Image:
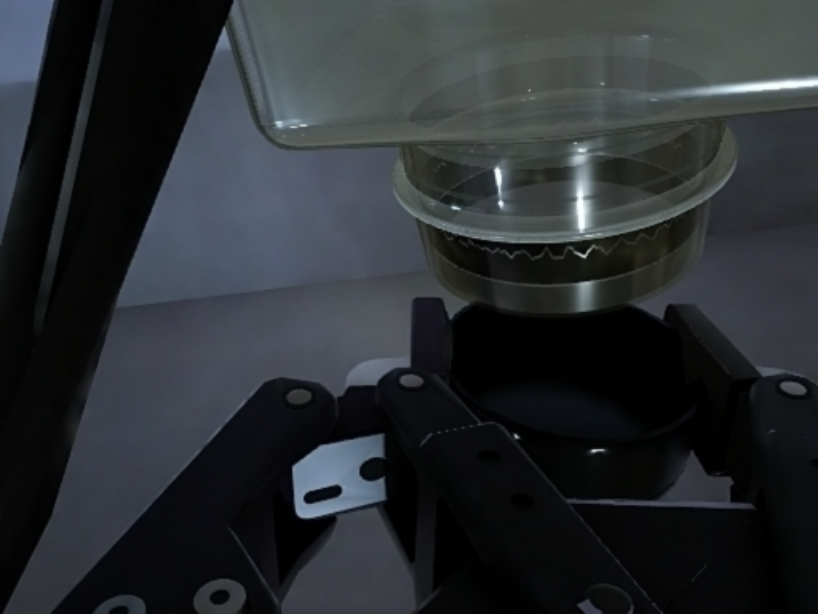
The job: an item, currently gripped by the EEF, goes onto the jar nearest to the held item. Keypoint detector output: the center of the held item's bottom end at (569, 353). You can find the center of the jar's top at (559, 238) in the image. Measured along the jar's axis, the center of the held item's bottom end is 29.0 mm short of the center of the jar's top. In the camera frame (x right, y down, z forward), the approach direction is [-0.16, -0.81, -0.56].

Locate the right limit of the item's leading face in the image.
(707, 368)
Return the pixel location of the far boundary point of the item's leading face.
(564, 287)
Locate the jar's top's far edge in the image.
(556, 178)
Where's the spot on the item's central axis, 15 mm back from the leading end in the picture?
(559, 409)
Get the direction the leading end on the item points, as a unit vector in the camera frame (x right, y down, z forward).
[0.02, -0.85, -0.53]
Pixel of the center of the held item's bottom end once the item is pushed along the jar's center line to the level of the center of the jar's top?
(564, 230)
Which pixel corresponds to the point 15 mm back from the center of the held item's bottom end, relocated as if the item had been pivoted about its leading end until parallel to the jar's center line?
(571, 406)
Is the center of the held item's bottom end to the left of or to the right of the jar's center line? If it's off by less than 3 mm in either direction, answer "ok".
ok
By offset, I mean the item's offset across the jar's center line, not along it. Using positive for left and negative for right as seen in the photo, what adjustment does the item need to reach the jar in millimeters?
+1 mm
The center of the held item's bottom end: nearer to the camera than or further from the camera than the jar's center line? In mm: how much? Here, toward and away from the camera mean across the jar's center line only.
further, 3 mm
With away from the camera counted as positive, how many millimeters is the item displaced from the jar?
3 mm
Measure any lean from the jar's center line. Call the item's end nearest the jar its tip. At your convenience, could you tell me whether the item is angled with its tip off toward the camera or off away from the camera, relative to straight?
Away
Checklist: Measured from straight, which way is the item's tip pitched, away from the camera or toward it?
The tip is pitched 5° away from the camera.
